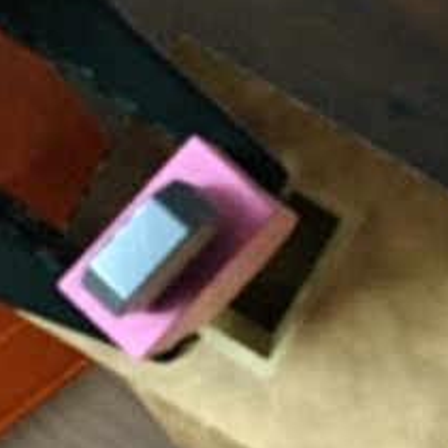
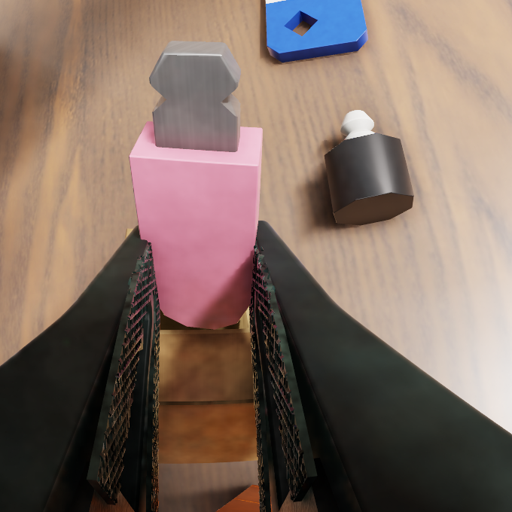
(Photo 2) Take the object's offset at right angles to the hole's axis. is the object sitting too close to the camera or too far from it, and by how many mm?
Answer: too close to the camera, 7.0 mm

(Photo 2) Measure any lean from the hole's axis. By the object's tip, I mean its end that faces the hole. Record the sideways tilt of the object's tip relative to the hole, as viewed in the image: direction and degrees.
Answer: Right, 3°

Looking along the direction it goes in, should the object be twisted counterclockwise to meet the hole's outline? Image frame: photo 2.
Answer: Yes.

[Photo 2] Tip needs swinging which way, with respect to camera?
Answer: Toward the camera.

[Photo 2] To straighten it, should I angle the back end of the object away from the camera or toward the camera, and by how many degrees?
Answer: Away from the camera, 6 degrees

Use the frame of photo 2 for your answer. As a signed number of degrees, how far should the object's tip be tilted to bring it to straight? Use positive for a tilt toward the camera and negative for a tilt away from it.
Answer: +6°

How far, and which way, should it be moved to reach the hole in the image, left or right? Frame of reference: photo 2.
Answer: 0.7 mm left

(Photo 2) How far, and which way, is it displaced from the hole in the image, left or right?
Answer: 0.7 mm right

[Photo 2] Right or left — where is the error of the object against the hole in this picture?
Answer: Right

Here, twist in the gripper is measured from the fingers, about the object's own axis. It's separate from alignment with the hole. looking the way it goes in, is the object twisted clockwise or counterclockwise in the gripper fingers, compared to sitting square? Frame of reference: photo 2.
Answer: clockwise

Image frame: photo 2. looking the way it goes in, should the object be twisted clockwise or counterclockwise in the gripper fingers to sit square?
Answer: counterclockwise

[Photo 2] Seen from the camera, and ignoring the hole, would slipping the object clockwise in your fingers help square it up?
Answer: No
